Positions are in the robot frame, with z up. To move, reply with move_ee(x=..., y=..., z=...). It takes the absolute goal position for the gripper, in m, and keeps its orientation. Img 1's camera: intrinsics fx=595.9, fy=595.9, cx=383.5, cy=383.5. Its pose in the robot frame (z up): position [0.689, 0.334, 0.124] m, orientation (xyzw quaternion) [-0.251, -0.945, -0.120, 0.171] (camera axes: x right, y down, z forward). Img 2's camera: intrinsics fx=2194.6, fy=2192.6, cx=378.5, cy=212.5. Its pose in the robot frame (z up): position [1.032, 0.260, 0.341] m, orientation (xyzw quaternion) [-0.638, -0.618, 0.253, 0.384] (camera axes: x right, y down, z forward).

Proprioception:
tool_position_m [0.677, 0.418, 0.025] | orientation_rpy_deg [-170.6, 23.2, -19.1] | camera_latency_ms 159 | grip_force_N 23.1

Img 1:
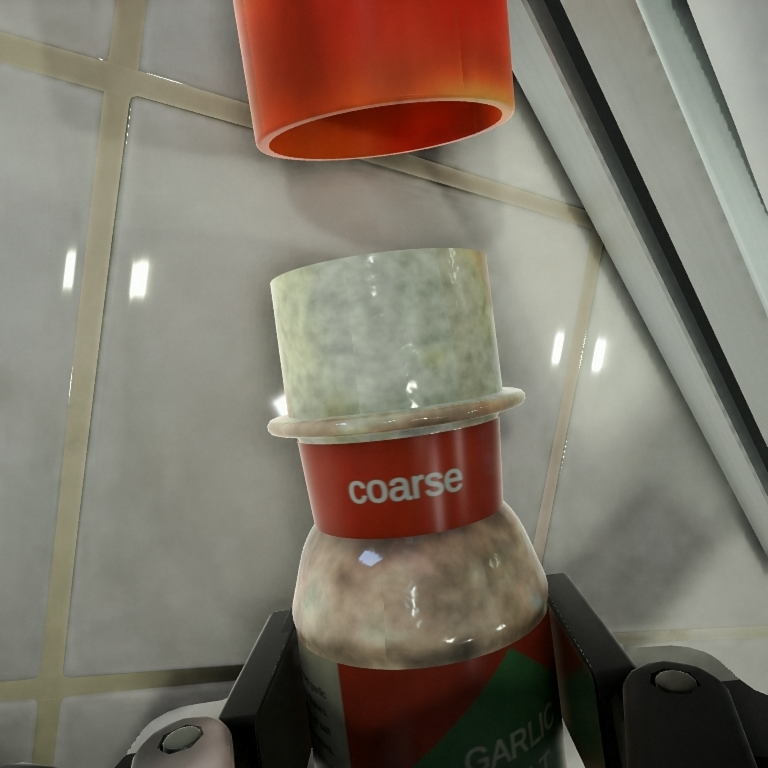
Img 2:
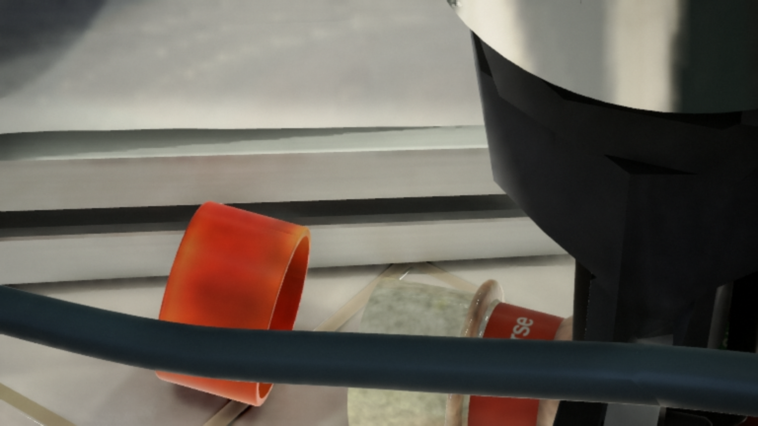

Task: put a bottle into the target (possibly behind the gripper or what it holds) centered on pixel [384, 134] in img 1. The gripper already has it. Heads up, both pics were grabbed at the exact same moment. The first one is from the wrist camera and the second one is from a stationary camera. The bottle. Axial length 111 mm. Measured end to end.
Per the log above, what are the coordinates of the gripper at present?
[0.677, 0.418, 0.025]
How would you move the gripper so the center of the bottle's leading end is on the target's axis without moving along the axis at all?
move_ee(x=0.674, y=0.419, z=0.027)
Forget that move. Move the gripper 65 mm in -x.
move_ee(x=0.612, y=0.418, z=0.025)
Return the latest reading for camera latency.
159 ms
